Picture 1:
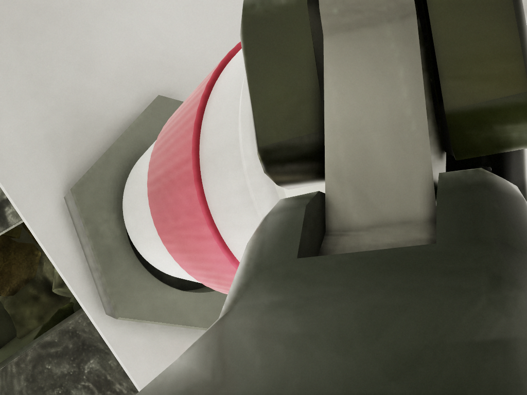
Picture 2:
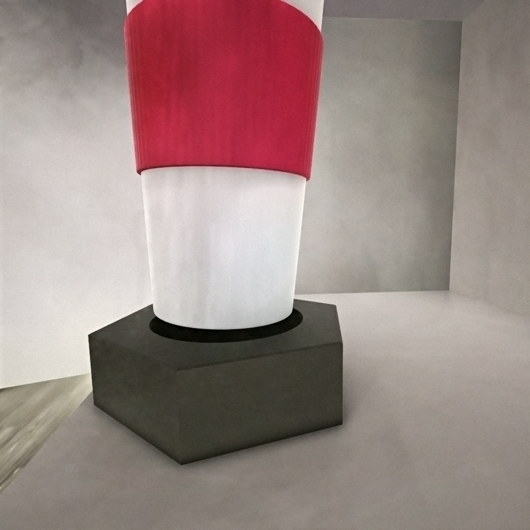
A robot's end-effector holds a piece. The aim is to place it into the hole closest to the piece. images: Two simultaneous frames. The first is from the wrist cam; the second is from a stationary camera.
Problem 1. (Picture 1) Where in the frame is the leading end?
(194, 206)

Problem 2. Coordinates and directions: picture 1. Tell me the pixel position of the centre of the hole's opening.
(201, 215)

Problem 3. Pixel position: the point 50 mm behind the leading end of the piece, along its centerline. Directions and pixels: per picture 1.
(237, 193)

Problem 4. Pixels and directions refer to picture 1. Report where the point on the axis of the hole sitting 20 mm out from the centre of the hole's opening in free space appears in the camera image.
(215, 211)

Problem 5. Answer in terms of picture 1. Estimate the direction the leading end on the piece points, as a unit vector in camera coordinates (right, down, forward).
[-0.44, 0.12, 0.89]

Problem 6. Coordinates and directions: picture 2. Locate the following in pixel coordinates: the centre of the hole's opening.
(227, 317)

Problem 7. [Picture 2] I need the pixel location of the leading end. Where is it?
(224, 308)

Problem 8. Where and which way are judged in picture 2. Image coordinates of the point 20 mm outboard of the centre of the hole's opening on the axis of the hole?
(226, 276)

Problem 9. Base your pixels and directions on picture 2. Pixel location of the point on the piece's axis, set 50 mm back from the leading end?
(225, 207)

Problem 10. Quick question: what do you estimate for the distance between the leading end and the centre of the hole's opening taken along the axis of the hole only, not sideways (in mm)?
2.9 mm

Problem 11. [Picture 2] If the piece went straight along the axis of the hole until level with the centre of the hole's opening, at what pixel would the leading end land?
(224, 314)

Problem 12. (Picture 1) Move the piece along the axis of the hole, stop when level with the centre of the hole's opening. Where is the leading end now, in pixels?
(192, 207)

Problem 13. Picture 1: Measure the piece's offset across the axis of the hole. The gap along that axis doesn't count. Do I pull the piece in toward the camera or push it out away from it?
Push it out away from the camera, 3.2 mm.

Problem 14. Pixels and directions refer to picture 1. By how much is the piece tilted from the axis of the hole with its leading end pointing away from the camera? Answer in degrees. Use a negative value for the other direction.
-3

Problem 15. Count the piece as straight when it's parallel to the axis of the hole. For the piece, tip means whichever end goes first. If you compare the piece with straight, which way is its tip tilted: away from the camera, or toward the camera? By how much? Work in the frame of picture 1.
Toward the camera, 3 degrees

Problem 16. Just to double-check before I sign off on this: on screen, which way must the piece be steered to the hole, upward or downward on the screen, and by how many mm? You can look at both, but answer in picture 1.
Downward, 5.0 mm

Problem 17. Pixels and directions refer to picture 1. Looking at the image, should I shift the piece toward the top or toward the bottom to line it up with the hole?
Shift it toward the bottom of the image.

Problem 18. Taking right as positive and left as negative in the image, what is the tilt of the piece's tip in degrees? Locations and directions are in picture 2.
-2°

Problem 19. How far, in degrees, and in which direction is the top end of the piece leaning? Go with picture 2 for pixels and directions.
2° to the right
